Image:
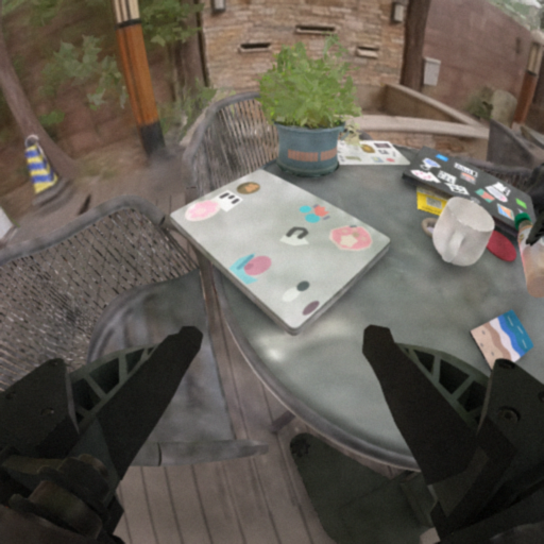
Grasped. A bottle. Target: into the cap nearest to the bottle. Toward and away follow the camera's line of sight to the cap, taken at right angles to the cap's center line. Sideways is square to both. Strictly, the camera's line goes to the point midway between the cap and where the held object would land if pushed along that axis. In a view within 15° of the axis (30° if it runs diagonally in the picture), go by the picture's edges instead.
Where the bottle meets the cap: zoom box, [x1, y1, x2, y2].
[434, 170, 544, 280]
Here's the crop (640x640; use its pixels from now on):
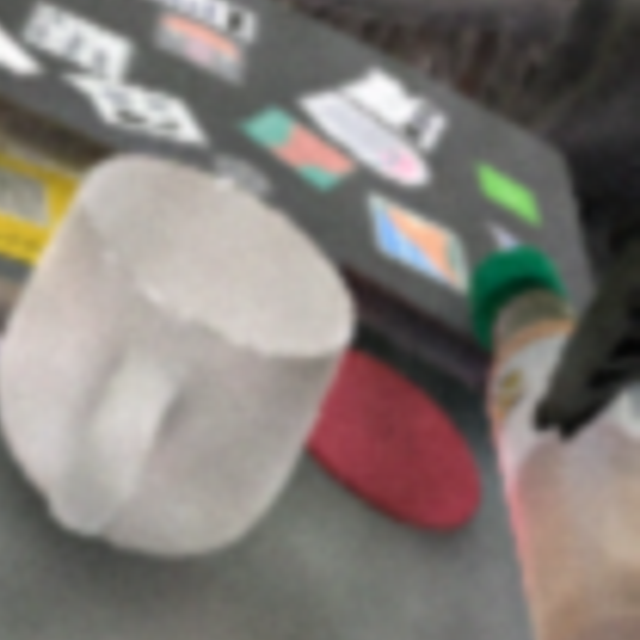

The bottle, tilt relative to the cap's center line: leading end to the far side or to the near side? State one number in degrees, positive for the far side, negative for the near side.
8

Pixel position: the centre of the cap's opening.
(522,318)

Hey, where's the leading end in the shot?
(537,331)

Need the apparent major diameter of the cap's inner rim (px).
82 px

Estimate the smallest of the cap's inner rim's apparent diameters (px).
68 px

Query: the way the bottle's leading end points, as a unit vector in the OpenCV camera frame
[0.48, -0.69, 0.54]

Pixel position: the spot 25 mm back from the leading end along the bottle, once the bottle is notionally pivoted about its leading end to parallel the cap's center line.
(550,381)

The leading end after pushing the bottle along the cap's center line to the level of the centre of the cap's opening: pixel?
(529,302)
